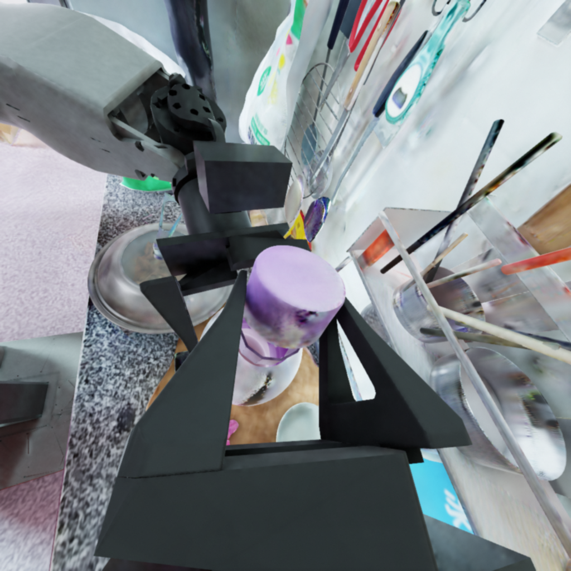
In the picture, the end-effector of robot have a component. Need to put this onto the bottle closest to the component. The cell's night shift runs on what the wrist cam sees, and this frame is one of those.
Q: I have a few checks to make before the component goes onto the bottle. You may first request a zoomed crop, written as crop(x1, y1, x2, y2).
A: crop(200, 230, 380, 410)
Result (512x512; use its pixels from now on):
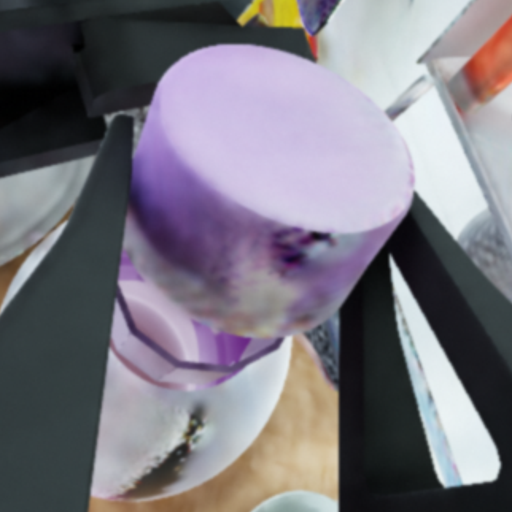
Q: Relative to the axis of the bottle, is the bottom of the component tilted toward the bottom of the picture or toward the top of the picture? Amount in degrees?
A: Down, 19°
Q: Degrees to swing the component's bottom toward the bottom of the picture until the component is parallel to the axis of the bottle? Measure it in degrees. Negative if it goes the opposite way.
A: -19
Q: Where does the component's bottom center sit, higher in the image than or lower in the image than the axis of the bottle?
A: Higher
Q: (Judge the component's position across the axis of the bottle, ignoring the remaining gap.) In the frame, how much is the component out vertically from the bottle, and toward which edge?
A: 5.4 mm, toward the top edge
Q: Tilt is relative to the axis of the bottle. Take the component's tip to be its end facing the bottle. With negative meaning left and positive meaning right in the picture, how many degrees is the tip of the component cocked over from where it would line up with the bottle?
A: -3°
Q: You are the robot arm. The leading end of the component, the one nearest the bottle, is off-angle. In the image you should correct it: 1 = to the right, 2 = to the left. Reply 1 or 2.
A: 1
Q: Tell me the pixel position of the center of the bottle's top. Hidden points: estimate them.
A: (213, 267)
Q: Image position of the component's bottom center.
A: (240, 225)
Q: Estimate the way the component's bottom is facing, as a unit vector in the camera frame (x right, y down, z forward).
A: [-0.32, 0.69, 0.65]
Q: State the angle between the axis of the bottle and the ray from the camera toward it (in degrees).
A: 21°
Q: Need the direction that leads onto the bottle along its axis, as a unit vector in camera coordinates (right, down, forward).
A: [-0.29, 0.44, 0.85]
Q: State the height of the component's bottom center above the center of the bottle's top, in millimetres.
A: 11.8 mm
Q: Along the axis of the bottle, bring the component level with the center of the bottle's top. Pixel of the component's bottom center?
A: (225, 244)
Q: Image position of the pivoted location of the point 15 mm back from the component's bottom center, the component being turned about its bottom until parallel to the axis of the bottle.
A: (265, 196)
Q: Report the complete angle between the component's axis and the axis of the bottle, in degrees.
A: 19°
